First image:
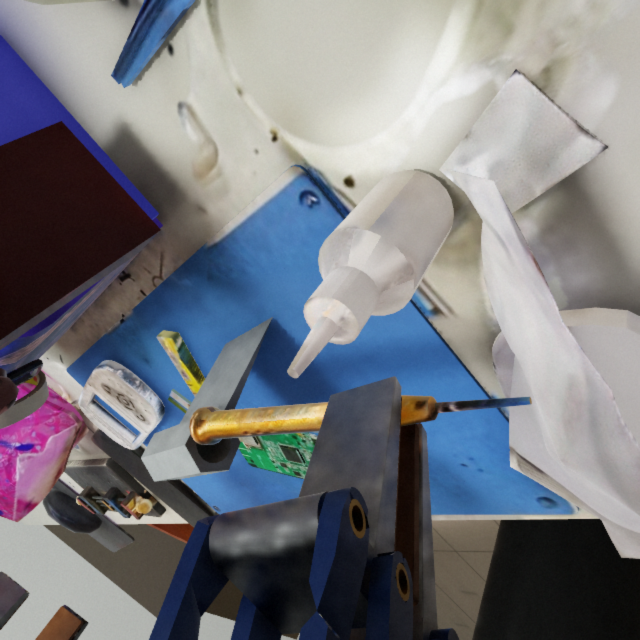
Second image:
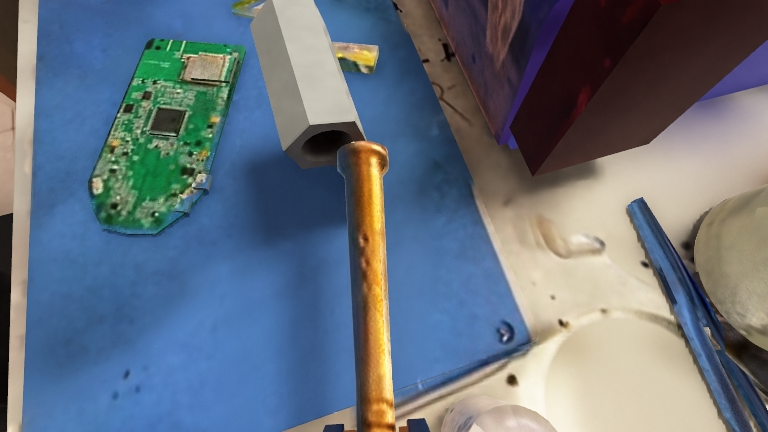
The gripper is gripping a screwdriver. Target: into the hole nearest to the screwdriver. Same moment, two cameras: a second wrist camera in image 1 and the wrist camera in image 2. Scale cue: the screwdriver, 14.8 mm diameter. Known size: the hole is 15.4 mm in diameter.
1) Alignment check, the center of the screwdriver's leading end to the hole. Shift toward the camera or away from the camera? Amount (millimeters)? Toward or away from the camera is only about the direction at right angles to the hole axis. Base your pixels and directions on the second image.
Toward, 1.0 mm
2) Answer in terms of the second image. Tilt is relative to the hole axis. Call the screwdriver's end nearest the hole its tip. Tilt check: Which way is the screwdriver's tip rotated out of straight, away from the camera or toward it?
The tip is rotated 5° toward the camera.
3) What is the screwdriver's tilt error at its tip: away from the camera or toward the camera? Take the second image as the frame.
The tip is off by 5° toward the camera.
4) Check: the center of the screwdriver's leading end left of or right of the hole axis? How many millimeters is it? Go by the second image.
Right, 9.7 mm
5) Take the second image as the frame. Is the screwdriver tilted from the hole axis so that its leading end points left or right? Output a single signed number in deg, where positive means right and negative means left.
15
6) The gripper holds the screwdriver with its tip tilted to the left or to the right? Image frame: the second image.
The tip is tilted to the right.
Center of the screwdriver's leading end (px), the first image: (202, 426)
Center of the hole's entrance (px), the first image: (213, 443)
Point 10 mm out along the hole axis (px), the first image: (225, 440)
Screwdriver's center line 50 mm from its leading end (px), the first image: (297, 418)
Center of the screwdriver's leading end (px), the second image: (362, 148)
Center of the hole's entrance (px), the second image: (327, 146)
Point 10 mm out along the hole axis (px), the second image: (335, 175)
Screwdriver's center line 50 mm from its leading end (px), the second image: (370, 323)
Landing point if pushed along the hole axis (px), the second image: (358, 138)
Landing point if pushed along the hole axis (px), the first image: (197, 427)
